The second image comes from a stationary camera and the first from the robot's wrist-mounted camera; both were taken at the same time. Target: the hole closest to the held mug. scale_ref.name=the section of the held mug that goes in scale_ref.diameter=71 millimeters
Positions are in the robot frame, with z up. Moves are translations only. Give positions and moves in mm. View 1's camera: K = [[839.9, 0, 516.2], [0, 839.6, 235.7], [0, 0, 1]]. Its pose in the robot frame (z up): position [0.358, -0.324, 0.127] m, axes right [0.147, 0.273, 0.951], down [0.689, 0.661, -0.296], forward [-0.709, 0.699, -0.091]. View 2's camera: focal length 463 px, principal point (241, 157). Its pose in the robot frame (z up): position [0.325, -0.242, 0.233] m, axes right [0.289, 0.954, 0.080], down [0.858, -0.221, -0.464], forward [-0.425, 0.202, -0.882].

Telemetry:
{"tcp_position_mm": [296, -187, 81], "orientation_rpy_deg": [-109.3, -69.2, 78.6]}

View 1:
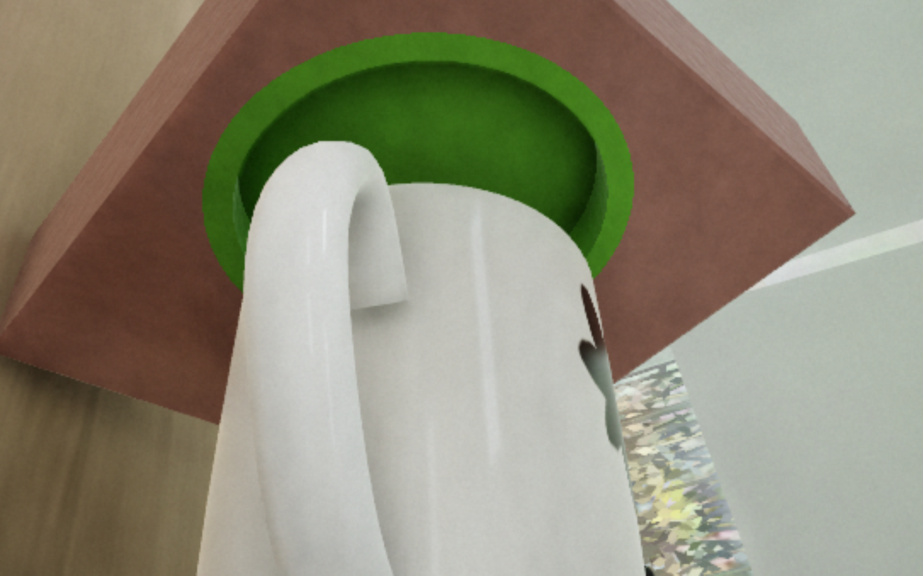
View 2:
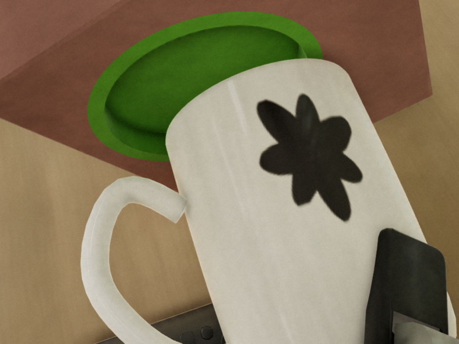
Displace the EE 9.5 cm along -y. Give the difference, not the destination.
[0, -95, 0]
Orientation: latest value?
[-109.3, -69.2, 78.6]
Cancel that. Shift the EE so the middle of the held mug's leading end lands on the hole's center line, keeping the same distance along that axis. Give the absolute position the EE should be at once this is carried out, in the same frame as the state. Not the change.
[296, -204, 88]
